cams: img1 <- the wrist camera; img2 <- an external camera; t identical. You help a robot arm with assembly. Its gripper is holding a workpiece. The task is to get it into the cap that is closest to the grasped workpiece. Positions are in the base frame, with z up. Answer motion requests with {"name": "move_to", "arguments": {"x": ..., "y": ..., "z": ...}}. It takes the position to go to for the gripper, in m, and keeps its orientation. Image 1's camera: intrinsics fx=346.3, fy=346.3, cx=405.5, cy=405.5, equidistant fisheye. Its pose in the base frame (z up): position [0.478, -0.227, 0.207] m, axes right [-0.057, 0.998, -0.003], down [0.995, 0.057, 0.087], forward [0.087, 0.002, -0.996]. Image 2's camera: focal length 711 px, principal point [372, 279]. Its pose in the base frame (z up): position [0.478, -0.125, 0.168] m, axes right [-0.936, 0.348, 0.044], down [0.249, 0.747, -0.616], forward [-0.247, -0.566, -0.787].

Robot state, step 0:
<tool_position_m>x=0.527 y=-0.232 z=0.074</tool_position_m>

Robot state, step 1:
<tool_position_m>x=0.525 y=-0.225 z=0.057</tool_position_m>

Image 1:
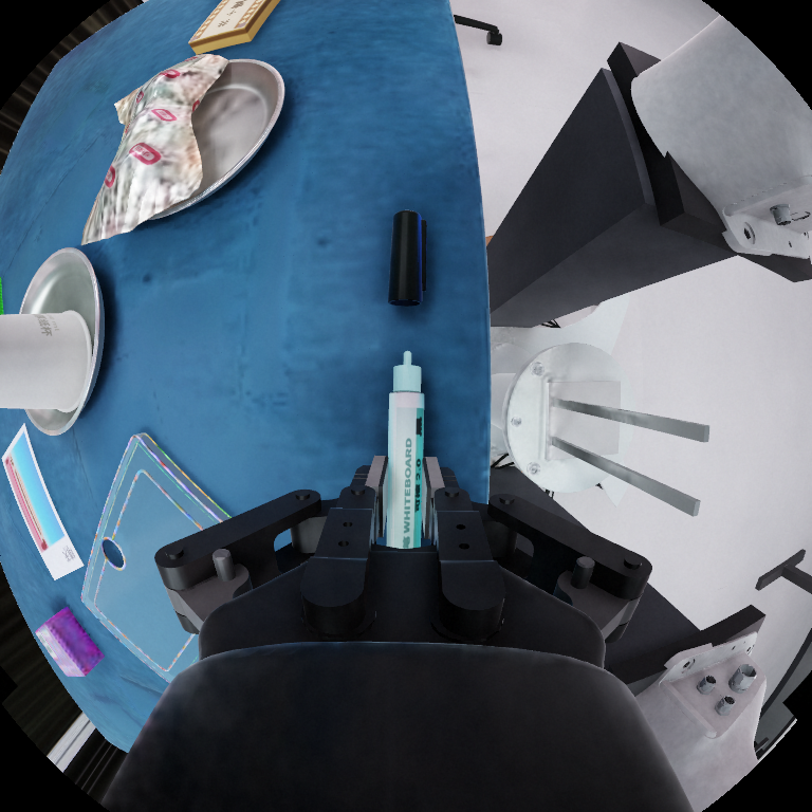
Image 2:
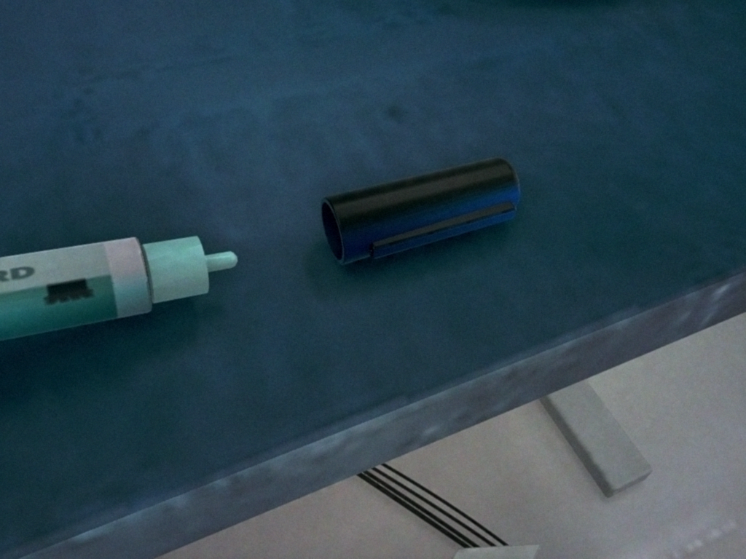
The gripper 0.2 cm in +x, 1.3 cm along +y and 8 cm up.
{"name": "move_to", "arguments": {"x": 0.527, "y": -0.212, "z": 0.137}}
